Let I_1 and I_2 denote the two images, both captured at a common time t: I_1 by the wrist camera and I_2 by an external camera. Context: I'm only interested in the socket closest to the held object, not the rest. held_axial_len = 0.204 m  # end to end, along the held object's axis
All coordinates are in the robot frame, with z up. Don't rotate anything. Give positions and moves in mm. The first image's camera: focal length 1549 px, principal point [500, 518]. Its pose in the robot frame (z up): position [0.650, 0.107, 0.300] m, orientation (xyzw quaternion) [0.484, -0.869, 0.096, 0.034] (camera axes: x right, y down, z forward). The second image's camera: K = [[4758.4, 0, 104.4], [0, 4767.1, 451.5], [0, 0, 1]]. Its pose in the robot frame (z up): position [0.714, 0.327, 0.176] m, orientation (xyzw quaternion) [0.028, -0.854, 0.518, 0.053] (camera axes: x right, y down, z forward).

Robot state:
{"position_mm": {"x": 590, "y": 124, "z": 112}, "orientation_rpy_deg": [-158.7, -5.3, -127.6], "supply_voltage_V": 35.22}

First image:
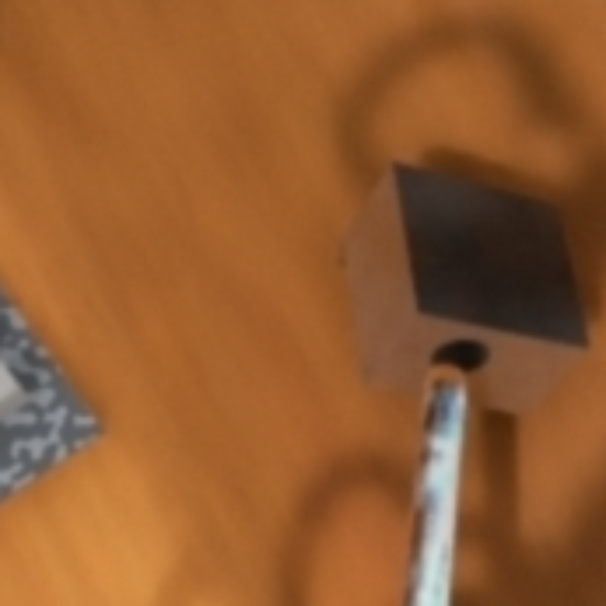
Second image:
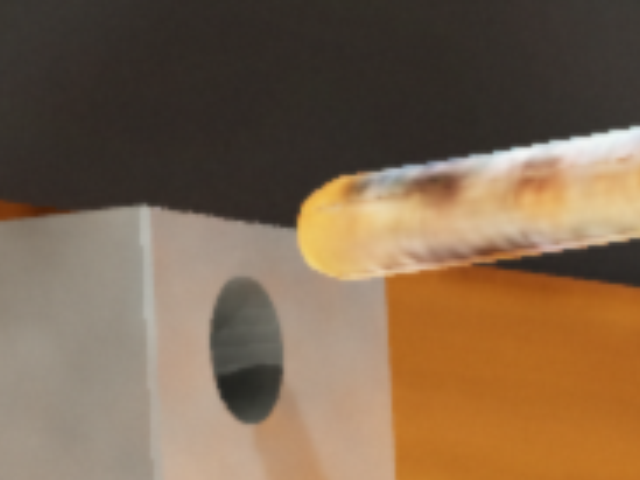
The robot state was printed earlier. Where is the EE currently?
{"x": 590, "y": 124, "z": 112}
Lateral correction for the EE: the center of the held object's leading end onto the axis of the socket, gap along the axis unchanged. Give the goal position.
{"x": 585, "y": 121, "z": 104}
